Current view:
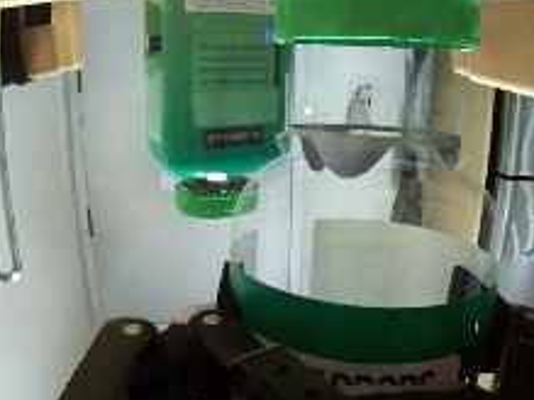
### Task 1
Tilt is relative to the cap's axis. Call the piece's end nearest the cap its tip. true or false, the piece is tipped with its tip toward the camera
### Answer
false
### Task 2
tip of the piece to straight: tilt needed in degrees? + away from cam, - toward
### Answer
-4.5°
